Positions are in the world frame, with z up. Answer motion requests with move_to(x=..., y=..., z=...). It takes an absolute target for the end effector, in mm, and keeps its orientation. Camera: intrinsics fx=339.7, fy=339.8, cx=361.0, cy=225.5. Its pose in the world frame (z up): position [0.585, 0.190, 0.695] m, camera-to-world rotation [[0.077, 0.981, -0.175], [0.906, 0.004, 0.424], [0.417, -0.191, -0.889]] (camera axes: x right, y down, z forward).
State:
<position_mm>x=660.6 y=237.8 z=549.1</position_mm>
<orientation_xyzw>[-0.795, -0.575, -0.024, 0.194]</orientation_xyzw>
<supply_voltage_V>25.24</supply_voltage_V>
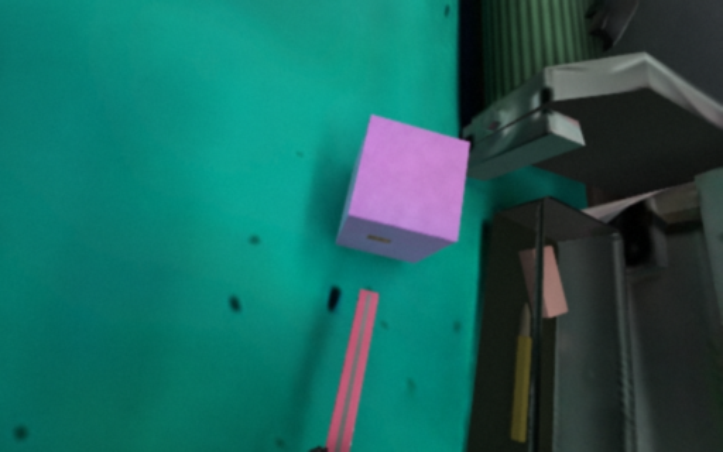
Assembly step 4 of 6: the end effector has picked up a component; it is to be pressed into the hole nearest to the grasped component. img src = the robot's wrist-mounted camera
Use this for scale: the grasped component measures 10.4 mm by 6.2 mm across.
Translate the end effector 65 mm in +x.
move_to(x=725.6, y=237.8, z=549.1)
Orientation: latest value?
[-0.795, -0.575, -0.024, 0.194]
